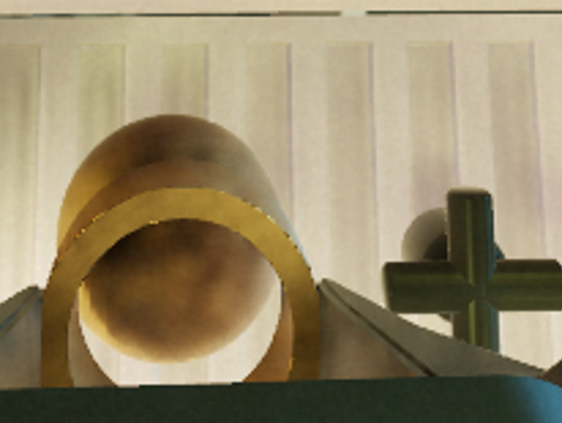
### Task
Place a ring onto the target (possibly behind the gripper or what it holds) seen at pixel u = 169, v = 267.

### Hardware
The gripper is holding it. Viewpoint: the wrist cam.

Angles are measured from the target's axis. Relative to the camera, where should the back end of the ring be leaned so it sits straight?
Toward the camera
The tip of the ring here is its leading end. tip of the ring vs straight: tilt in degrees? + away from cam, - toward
-3°
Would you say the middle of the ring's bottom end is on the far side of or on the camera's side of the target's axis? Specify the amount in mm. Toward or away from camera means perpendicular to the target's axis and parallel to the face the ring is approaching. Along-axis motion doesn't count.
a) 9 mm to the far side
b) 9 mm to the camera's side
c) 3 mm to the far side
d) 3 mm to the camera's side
c
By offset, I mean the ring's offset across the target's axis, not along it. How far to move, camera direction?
3 mm toward the camera.
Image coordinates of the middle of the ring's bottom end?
(180, 295)
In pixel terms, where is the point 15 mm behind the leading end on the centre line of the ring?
(181, 336)
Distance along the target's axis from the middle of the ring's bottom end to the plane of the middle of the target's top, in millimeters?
2 mm
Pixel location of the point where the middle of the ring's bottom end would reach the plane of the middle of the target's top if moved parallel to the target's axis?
(180, 290)
